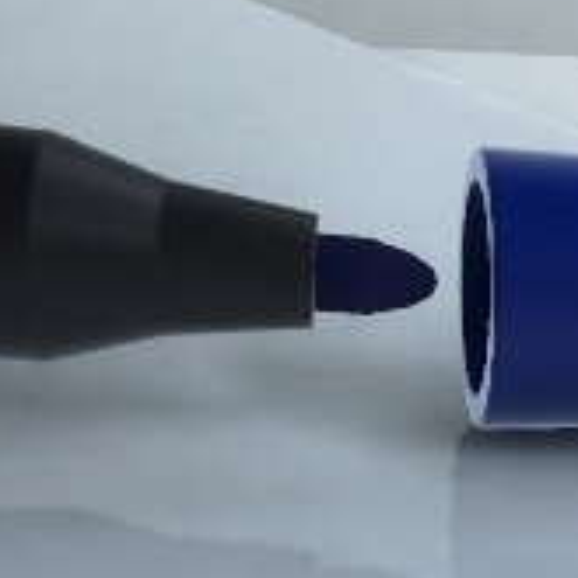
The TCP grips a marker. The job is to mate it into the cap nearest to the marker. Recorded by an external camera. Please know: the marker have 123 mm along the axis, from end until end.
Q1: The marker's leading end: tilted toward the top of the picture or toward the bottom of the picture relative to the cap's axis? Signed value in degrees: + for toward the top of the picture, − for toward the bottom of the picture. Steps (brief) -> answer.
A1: Leading end at [438, 282]
20 mm back along its center line: [70, 250]
If it were straight, that would be at [67, 269]
The difference has a component of 20.3 px toward the top of the picture
At about 18.1 px/mm, that's 20.3 / 18.1 = 1.1 mm
Its tail end leans asin(1.1 / 20) = 3° that way, so its leading end points toward the bottom of the picture
Answer: -3

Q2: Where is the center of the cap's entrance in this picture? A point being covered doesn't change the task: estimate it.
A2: [475, 288]

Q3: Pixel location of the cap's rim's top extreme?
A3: [474, 179]

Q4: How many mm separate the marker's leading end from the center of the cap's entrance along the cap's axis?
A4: 2.7 mm

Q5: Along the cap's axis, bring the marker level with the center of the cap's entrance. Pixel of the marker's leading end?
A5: [483, 284]

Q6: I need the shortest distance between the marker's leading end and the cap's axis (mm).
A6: 3.8
